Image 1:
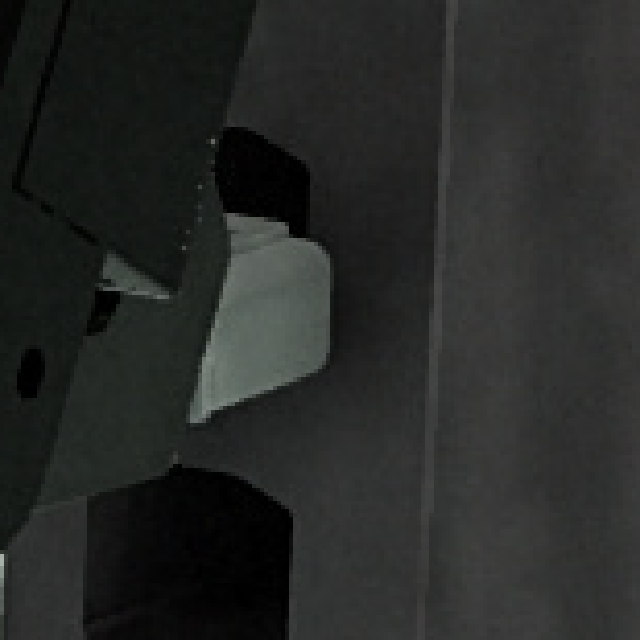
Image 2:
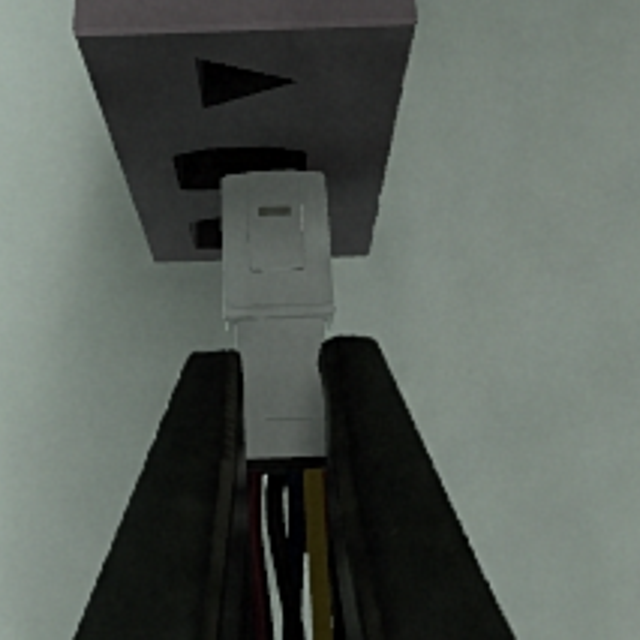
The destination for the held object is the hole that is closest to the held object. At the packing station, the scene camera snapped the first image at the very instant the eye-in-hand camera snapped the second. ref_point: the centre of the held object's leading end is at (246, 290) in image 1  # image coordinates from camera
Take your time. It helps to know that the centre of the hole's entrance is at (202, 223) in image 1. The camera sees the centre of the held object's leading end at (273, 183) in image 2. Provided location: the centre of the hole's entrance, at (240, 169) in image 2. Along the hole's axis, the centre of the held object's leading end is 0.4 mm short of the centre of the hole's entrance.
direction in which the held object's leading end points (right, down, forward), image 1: [0.49, -0.16, 0.86]
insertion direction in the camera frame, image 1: [0.49, -0.14, 0.86]
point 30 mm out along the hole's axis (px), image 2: (247, 502)
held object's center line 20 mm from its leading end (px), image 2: (282, 389)
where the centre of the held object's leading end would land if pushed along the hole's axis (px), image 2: (272, 180)
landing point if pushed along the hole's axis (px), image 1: (249, 289)
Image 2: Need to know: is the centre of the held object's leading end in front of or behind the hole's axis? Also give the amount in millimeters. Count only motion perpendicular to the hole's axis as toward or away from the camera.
behind, 3.3 mm
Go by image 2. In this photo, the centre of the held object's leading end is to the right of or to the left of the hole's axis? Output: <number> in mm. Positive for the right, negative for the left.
3.3
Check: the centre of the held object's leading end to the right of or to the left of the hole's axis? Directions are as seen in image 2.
right
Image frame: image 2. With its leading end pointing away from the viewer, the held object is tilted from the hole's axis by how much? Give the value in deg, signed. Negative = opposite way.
-1
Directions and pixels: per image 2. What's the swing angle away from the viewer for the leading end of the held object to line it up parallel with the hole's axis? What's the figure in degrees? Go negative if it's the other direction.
1
